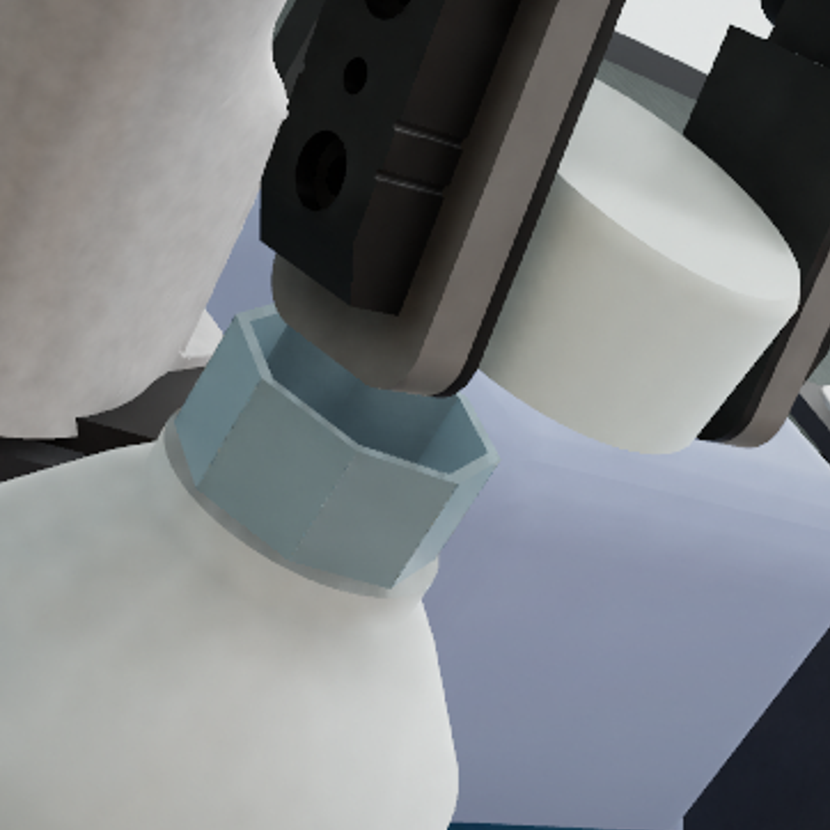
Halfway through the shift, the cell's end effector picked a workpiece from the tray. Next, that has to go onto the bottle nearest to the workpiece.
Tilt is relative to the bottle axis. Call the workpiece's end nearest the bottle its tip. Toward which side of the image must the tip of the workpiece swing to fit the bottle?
Right

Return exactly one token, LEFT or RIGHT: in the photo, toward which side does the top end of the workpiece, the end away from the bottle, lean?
RIGHT

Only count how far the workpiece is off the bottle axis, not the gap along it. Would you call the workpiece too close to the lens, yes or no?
Yes

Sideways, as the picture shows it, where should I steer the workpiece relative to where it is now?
Further left

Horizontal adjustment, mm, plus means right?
-10.5 mm

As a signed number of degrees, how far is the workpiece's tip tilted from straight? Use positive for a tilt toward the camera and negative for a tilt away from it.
-3.8°

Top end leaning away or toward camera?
toward
